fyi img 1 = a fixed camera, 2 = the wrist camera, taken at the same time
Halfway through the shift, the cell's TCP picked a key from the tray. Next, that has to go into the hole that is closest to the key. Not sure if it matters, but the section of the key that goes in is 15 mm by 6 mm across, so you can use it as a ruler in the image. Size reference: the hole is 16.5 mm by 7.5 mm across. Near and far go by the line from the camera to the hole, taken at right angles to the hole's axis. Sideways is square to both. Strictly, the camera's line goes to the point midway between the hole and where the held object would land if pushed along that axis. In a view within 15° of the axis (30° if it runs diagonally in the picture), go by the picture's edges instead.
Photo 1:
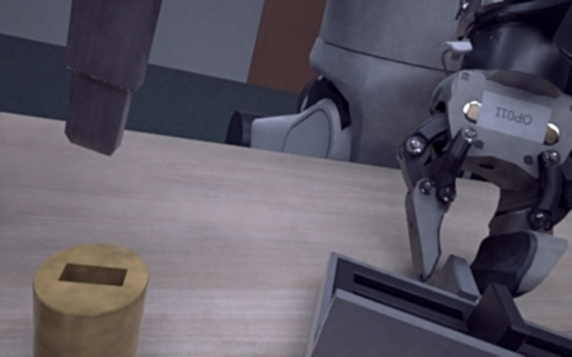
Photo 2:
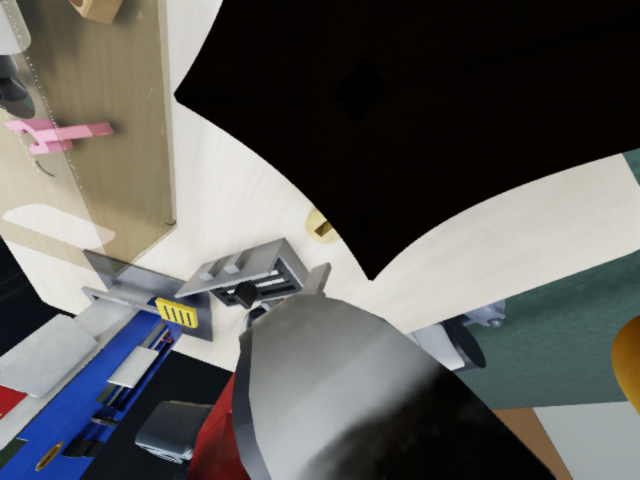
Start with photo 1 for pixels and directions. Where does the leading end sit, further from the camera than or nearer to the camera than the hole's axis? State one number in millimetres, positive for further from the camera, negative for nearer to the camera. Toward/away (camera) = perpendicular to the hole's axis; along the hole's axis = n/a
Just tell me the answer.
2
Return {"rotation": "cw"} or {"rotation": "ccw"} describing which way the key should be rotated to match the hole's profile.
{"rotation": "ccw"}
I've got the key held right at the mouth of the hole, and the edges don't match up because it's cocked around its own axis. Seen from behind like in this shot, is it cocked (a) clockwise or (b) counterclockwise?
a
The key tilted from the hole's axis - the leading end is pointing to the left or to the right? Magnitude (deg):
Left, 5°
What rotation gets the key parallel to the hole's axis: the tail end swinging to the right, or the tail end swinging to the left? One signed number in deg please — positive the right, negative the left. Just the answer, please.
-5
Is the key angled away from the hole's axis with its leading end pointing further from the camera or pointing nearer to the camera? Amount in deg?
Further, 9°
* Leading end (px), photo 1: (91, 148)
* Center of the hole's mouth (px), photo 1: (94, 274)
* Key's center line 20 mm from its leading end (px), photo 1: (105, 74)
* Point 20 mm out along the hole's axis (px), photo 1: (98, 215)
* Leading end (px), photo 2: (323, 264)
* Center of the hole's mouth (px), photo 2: (325, 227)
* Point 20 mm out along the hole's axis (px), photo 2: (321, 245)
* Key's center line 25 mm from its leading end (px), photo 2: (306, 302)
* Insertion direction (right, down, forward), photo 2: [0.14, -0.61, 0.78]
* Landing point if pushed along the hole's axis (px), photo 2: (329, 226)
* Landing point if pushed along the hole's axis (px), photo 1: (84, 269)
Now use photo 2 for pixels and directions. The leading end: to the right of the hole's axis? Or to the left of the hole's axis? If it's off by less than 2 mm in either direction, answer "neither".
Right
